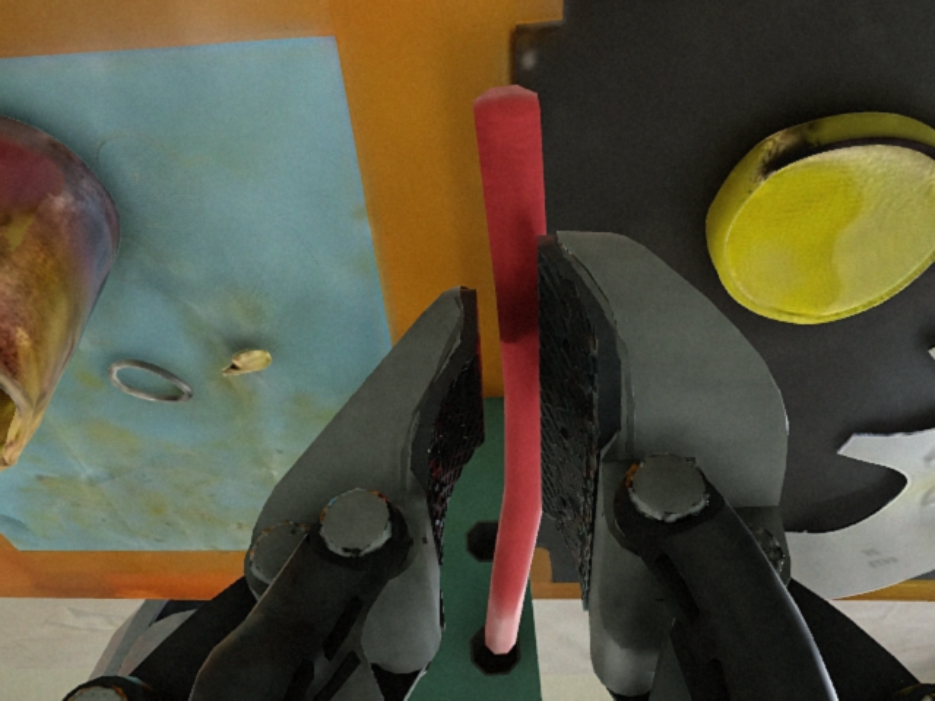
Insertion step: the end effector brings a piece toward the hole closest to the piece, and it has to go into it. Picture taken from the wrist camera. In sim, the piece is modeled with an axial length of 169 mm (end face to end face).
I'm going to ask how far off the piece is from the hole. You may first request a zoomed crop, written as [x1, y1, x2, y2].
[440, 551, 590, 701]
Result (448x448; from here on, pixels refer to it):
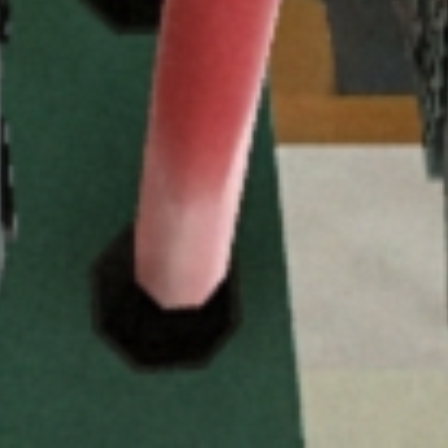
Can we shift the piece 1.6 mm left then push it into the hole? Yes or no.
Yes. It's already straight, so go ahead.
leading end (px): x=179, y=260
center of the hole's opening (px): x=165, y=295
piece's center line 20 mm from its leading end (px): x=180, y=169
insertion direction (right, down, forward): [0.05, 0.67, 0.74]
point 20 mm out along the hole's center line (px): x=160, y=208
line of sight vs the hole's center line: 22°
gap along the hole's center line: 7.9 mm
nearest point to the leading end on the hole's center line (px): x=163, y=262
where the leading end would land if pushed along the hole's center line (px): x=181, y=293
